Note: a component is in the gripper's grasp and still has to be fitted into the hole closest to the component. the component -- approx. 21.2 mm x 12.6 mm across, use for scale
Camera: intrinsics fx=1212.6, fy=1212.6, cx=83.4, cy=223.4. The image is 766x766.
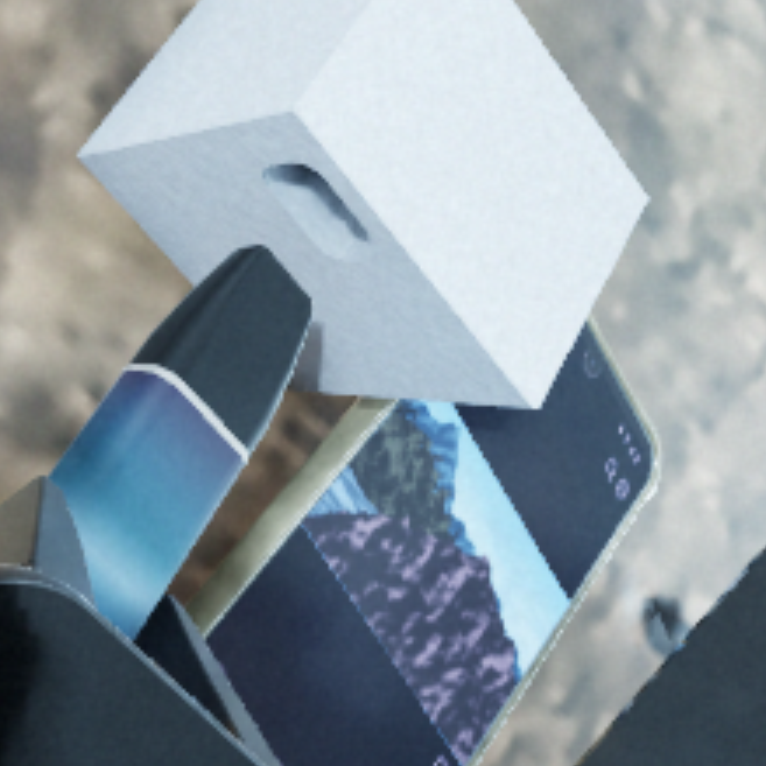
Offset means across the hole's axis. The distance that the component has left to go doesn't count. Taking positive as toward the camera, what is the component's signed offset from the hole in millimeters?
+2 mm
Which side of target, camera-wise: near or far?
Near.
